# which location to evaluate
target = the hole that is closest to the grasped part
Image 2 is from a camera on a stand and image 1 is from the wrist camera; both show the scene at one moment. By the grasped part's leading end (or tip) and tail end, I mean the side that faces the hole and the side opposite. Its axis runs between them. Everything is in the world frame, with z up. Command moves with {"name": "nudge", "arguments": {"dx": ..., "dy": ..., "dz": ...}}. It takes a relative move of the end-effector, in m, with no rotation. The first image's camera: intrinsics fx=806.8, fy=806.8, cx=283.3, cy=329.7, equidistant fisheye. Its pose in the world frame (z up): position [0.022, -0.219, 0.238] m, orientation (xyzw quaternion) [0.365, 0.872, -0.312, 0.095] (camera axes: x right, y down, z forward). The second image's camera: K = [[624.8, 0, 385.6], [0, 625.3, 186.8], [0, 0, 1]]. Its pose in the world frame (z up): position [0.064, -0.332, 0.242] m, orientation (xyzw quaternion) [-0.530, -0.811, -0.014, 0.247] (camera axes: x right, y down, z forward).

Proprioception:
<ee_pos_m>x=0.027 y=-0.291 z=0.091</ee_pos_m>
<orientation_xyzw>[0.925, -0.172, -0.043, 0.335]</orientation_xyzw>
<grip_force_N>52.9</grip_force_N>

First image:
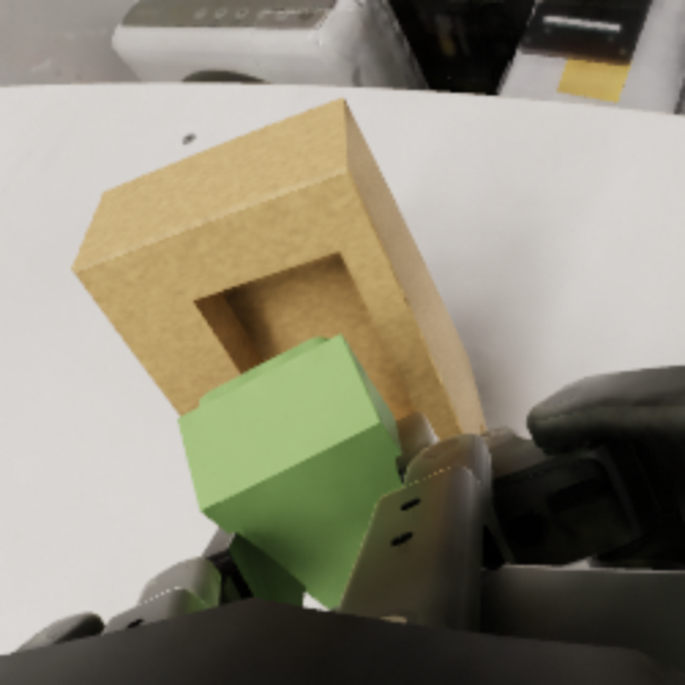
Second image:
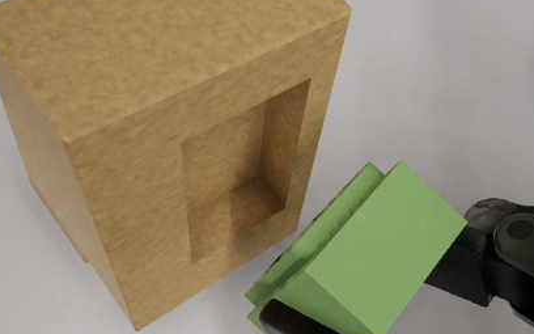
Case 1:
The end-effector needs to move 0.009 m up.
{"name": "nudge", "arguments": {"dx": 0.000, "dy": 0.000, "dz": 0.009}}
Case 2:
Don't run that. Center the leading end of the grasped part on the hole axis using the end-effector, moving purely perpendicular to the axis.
{"name": "nudge", "arguments": {"dx": 0.002, "dy": 0.001, "dz": -0.005}}
